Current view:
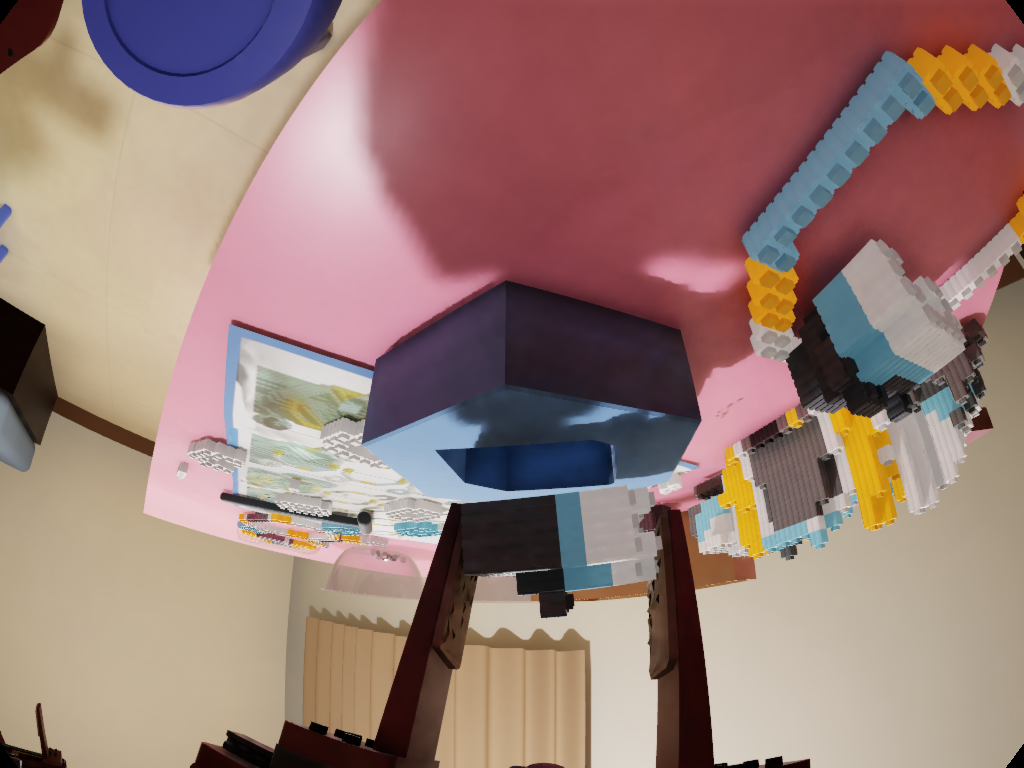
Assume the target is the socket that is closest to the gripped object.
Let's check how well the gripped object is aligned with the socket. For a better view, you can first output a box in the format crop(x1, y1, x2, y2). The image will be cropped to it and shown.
crop(380, 320, 750, 690)
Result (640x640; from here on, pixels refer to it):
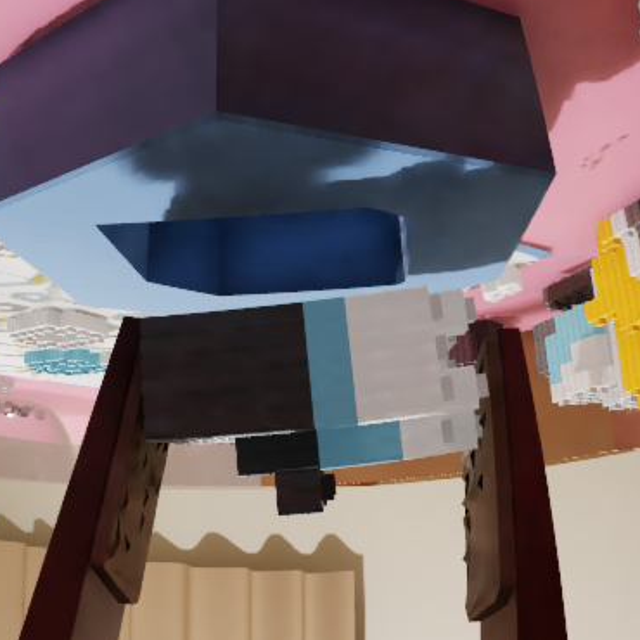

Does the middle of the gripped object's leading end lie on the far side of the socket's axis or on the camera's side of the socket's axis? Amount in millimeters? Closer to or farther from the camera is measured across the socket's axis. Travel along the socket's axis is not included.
Camera's side, 2.7 mm

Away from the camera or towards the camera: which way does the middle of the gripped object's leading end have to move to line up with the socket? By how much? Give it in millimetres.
Away, 2.7 mm

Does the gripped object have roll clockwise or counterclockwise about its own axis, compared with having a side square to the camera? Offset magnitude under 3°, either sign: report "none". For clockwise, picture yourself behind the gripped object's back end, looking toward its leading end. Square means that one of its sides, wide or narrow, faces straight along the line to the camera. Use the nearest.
none

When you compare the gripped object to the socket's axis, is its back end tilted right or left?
Right

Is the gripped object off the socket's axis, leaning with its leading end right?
No

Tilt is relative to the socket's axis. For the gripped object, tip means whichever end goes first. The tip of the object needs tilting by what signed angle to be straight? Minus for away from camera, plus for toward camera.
-3°

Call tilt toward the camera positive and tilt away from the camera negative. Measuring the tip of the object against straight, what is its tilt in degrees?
+3°

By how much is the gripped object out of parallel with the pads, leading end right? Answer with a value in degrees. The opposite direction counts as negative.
-8
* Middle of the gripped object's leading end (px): (316, 324)
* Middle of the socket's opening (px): (269, 260)
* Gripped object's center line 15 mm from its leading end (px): (325, 416)
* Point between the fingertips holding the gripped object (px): (319, 370)
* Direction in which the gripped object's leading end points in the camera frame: [-0.07, -0.89, 0.45]

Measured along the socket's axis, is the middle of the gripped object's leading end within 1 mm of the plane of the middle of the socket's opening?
No
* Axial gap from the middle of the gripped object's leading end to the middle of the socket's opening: 12.1 mm
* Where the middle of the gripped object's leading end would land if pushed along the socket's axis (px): (312, 253)
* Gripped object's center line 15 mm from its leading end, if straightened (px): (319, 416)
